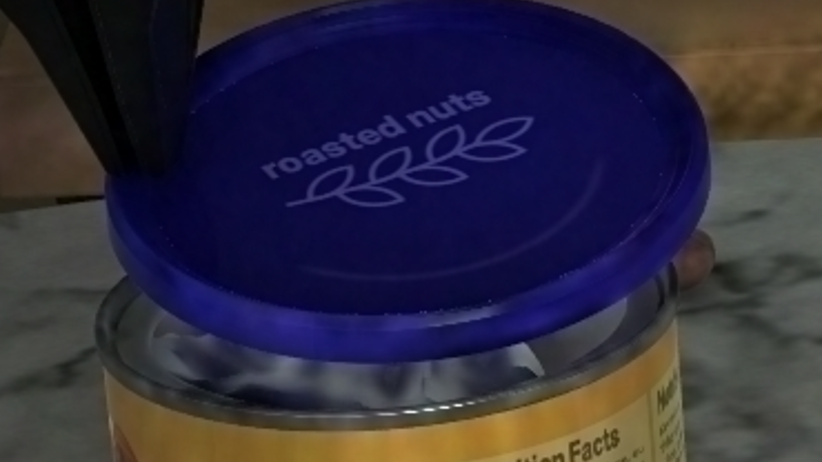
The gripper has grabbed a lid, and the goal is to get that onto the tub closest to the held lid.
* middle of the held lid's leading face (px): (409, 191)
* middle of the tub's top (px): (386, 298)
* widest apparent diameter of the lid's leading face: 604 px
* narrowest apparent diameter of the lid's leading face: 333 px
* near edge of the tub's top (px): (395, 411)
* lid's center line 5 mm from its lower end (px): (406, 163)
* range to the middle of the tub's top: 93.7 cm
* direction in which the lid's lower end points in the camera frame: [0.05, 0.81, 0.59]
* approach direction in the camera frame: [0.06, 0.92, 0.39]
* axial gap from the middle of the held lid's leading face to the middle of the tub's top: 13 mm
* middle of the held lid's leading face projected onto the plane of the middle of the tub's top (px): (416, 275)
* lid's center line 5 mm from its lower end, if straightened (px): (406, 159)
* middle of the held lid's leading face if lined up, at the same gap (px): (379, 214)
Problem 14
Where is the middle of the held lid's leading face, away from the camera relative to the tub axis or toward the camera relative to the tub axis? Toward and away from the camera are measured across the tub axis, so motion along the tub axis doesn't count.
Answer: away
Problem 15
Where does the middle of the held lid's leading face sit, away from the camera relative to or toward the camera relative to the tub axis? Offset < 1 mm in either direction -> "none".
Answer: away
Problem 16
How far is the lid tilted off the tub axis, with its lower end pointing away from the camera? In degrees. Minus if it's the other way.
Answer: 13
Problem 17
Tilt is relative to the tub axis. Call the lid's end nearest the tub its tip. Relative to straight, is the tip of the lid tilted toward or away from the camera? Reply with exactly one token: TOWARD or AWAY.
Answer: AWAY
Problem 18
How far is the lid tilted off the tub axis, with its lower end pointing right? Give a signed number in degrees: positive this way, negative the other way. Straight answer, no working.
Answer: 1
